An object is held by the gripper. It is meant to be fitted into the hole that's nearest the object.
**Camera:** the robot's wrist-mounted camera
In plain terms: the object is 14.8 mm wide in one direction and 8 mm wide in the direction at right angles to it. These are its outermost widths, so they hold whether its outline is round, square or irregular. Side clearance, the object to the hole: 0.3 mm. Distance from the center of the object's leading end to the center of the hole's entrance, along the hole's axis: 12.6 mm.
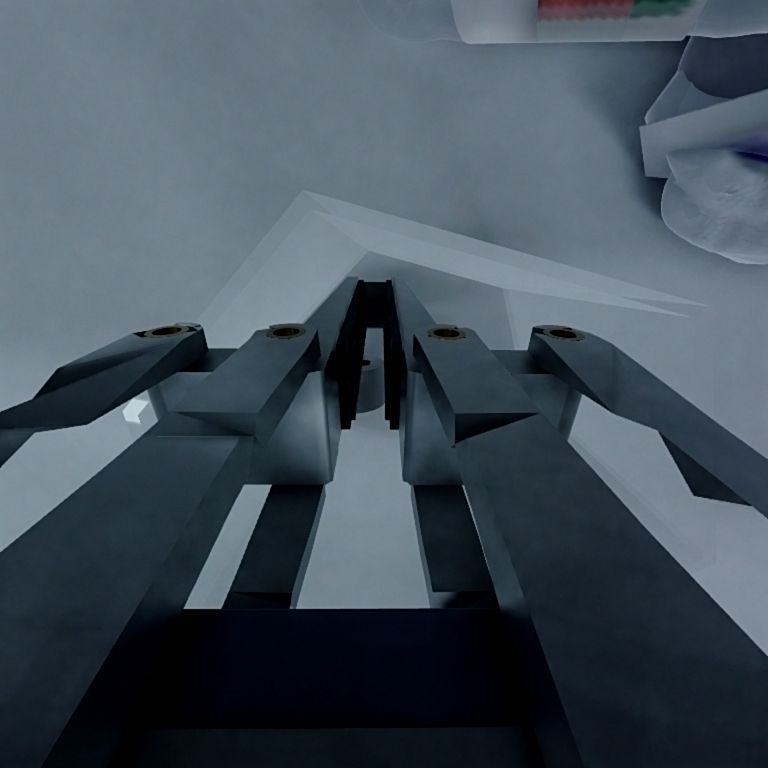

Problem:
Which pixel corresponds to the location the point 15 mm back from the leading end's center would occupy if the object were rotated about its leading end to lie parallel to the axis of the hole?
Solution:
[374, 292]
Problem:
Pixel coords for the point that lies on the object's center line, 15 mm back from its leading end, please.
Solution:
[375, 292]
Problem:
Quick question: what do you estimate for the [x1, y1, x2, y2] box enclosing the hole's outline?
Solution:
[331, 360, 370, 365]
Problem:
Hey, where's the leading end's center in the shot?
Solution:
[375, 328]
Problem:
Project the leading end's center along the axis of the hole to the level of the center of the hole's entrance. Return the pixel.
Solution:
[375, 357]
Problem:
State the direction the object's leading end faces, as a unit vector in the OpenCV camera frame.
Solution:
[0.00, 0.99, 0.14]
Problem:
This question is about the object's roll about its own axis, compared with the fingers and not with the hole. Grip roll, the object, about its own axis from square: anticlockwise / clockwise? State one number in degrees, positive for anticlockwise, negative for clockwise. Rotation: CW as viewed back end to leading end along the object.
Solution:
0
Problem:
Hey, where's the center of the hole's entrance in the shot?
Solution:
[351, 362]
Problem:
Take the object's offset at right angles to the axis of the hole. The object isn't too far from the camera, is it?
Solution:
Yes, it is.
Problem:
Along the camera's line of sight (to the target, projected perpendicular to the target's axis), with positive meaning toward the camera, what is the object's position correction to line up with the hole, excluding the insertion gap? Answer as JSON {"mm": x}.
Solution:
{"mm": 7.3}
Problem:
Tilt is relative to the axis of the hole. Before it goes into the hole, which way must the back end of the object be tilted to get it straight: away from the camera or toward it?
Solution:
The back end must be tilted 11° toward the camera.
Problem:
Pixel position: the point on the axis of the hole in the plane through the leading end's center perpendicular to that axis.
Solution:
[350, 332]
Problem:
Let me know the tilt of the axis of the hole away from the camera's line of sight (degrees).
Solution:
75°
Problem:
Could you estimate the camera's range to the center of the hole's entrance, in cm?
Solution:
13.7 cm
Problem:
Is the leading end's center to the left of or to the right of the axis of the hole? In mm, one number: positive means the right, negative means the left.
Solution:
10.3
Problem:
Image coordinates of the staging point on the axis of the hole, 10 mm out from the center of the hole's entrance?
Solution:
[350, 338]
